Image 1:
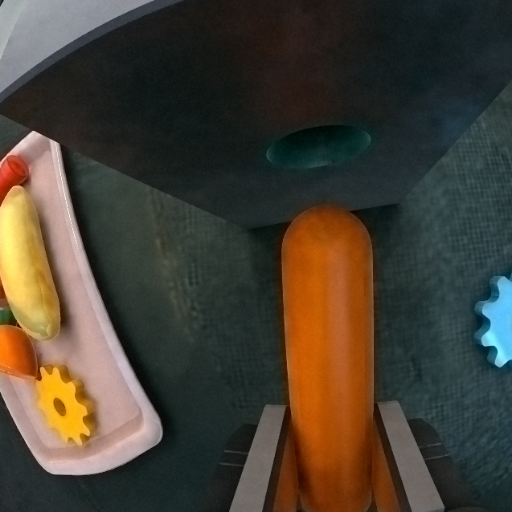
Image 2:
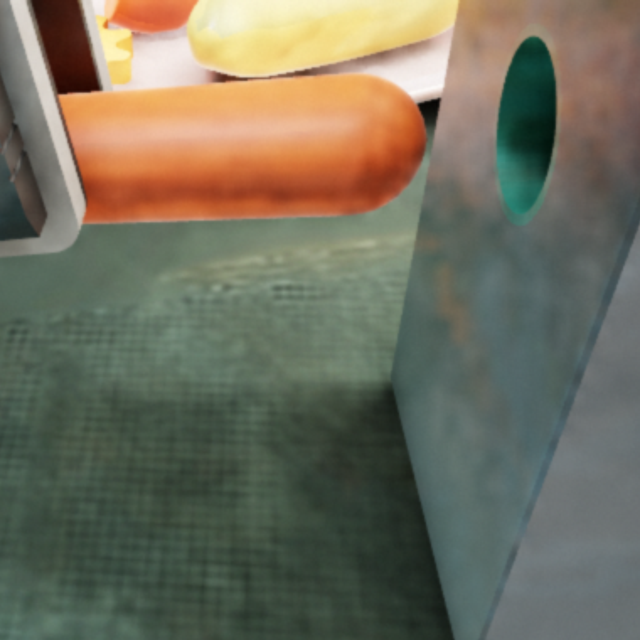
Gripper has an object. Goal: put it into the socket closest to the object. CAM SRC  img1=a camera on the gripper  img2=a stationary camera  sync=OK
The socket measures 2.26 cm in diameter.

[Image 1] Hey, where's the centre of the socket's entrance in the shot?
[318, 149]
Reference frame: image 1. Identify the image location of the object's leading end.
[325, 204]
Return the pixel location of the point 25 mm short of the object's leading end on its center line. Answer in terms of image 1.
[328, 323]
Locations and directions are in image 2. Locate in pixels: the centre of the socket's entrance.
[524, 127]
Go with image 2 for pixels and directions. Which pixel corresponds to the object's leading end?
[426, 141]
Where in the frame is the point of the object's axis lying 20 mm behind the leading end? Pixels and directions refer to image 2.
[274, 149]
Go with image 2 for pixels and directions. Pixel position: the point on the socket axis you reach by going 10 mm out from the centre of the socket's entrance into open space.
[444, 132]
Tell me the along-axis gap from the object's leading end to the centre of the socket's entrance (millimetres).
11.9
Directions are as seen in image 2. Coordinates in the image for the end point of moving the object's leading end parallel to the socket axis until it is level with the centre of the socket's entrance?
[520, 136]
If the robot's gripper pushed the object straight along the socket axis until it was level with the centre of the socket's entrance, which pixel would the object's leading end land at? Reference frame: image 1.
[317, 152]
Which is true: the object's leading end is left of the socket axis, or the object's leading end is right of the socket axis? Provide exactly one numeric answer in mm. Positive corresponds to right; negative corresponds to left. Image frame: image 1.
-0.5
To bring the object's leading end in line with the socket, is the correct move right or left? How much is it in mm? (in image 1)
0.5 mm right
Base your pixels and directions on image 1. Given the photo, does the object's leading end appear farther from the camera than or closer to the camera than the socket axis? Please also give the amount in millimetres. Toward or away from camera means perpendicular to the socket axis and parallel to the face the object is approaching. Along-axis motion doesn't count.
1.6 mm farther
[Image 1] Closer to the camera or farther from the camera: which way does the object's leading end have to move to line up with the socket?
closer
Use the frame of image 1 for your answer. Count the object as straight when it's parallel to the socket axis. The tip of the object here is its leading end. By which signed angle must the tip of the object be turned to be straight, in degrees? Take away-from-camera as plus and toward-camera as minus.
+4°
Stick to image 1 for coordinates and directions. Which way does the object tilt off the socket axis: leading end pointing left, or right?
right
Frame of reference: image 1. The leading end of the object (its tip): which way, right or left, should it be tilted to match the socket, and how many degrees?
Left, 8°
